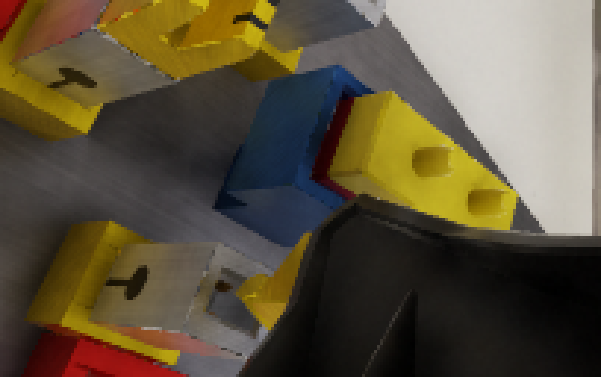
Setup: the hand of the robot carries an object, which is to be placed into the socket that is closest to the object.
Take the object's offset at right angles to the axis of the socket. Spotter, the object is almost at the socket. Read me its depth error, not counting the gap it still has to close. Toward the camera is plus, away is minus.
-2.3 mm
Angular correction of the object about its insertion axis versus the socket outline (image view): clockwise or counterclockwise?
counterclockwise
